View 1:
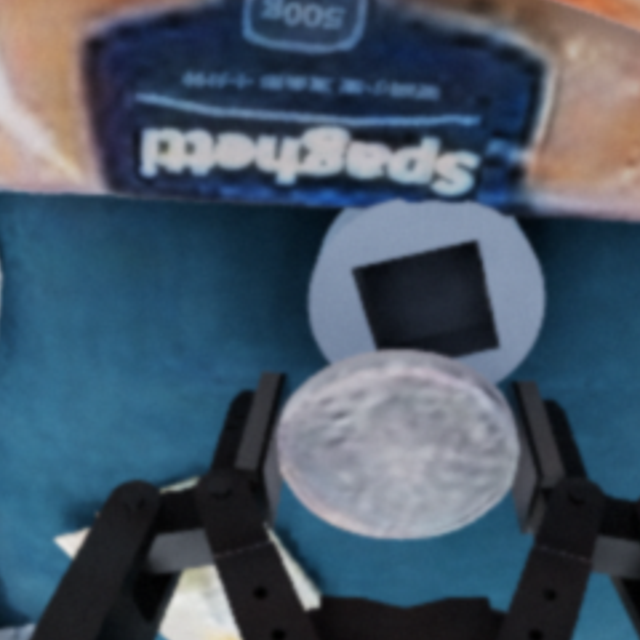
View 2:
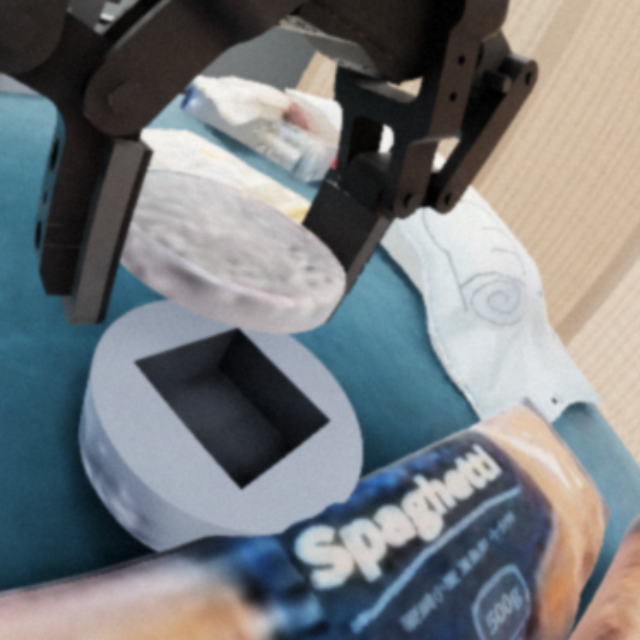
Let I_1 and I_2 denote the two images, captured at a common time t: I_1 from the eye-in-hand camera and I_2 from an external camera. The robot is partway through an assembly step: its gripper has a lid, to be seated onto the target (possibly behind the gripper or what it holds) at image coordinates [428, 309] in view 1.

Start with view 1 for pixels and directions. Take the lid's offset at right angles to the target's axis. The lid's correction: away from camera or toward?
Toward the camera.
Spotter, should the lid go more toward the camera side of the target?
Yes
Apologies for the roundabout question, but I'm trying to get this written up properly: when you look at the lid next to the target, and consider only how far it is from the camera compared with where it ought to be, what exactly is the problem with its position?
It's too far from the camera
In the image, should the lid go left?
No
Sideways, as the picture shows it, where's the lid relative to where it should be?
Too far left
